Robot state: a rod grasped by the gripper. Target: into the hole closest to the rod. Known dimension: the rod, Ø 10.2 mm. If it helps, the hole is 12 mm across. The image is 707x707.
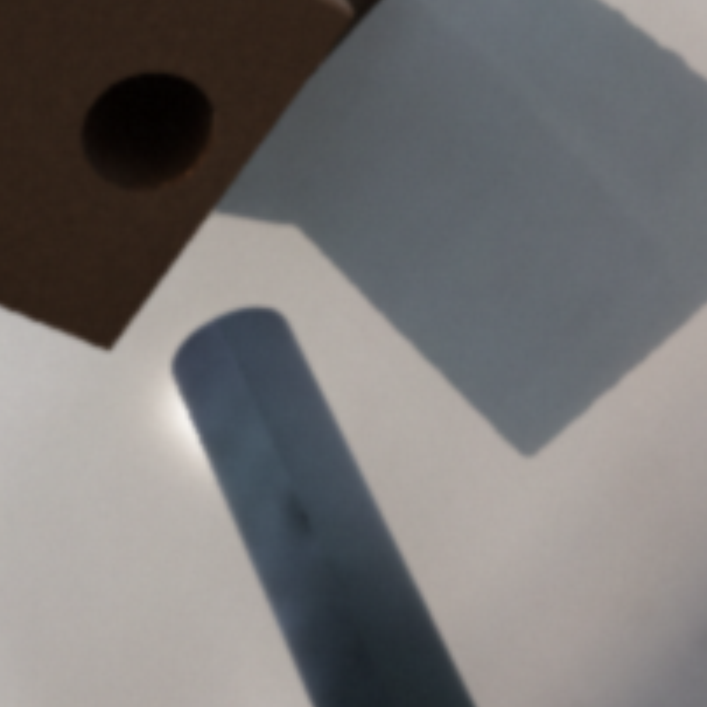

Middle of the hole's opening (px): (149, 132)
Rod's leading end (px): (225, 337)
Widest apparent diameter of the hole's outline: 138 px
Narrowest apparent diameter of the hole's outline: 116 px
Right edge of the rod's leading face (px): (283, 311)
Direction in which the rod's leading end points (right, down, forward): [-0.40, -0.70, 0.60]
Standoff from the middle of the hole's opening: 19 mm
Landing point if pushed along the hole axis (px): (185, 210)
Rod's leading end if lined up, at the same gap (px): (186, 253)
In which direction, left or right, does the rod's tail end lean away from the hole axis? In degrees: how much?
Right, 7°
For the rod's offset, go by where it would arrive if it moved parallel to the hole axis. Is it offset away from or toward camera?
Away
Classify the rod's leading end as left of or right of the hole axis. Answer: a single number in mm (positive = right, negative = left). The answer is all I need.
1
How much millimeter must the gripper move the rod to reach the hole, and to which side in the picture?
1 mm to the left
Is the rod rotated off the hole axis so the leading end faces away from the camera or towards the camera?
Towards
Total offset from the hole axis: 9 mm
